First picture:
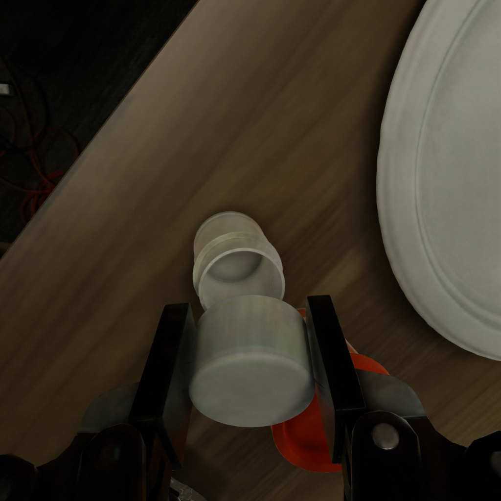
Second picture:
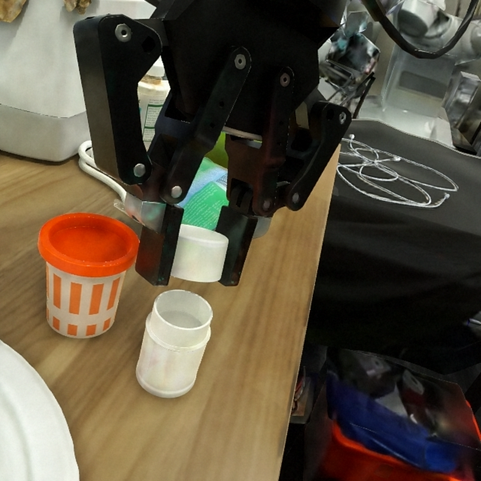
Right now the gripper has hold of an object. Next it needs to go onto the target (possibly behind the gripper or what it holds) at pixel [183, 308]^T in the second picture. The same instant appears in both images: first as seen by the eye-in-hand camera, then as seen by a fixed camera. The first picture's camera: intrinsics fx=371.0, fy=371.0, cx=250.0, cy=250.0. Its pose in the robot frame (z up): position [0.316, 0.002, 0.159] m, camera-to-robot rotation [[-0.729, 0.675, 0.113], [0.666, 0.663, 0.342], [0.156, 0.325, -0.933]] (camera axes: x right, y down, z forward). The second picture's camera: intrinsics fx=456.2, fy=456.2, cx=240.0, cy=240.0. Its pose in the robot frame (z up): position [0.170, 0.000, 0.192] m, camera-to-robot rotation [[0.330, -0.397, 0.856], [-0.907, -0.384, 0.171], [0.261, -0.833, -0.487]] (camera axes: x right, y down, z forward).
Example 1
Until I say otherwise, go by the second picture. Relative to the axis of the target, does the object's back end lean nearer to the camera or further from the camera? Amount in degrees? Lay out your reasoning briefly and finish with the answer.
If it were straight, the object would be seen about 55° from end-on
It's seen about 75° from end-on
Its back end leans 75 - 55 = 20° further from the camera, so its leading end points nearer to the camera
Answer: 20 deg further
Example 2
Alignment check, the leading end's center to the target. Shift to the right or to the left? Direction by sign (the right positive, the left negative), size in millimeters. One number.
2.7
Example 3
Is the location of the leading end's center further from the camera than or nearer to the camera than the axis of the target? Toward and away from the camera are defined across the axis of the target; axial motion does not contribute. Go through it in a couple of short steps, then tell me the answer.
The second picture: leading end at (187, 270), target at (183, 308)
The first picture: leading end at (251, 334), target at (242, 289)
Let g be the gap along the axis, d the offset away from the second picture's camera, and s the offset to the right in the second picture
s ≈ -2.7 mm
In the second picture it looks 17.8 mm out along the axis: 0.78 g + 0.63 d = 17.8
In the first picture it looks -1.7 mm across the axis (right is positive): -0.72 d - 0.69 s = -1.7
Solving: g = 18.8 mm, d = 4.9 mm
Answer: Further
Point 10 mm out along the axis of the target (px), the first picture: (247, 303)
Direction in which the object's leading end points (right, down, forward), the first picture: [-0.01, -0.61, 0.79]
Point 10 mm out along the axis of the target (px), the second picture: (187, 292)
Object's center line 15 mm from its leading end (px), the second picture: (194, 241)
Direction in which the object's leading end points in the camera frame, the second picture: [-0.22, 0.96, 0.17]
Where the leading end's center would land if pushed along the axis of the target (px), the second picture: (180, 301)
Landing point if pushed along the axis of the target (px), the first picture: (242, 304)
